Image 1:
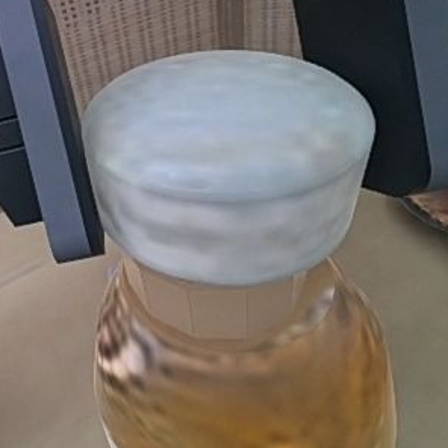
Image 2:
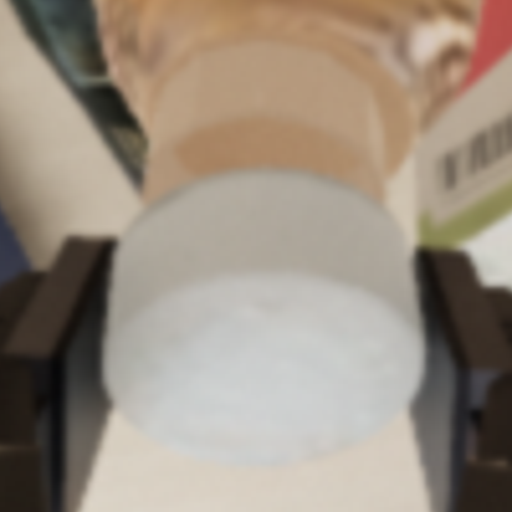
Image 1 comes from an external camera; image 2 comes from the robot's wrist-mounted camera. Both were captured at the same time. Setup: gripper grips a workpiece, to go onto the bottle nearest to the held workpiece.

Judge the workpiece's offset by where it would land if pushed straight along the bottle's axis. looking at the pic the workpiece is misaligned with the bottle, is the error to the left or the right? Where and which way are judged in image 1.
to the right

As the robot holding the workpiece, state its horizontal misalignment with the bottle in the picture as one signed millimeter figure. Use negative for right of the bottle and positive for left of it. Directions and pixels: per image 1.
-1.2 mm

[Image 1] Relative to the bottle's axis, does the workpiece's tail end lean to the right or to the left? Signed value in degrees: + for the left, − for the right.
-5

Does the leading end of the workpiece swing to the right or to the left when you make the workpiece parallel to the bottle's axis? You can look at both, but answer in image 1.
Right

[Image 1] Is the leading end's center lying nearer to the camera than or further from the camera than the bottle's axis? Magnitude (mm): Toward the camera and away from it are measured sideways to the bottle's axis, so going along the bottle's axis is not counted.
3.3 mm nearer

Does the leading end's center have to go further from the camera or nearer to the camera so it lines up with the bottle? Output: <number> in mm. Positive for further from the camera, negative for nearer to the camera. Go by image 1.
3.3
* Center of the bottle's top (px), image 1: (205, 214)
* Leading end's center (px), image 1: (210, 190)
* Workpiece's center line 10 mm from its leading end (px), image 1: (211, 140)
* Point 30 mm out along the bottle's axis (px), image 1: (189, 67)
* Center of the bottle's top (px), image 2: (263, 199)
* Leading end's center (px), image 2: (261, 268)
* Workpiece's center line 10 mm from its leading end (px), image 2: (263, 333)
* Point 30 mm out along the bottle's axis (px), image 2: (247, 396)
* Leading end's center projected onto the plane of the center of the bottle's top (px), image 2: (265, 217)
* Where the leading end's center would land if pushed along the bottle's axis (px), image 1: (213, 227)

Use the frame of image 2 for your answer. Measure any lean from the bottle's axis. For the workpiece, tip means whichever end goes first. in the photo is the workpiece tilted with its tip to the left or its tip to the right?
left
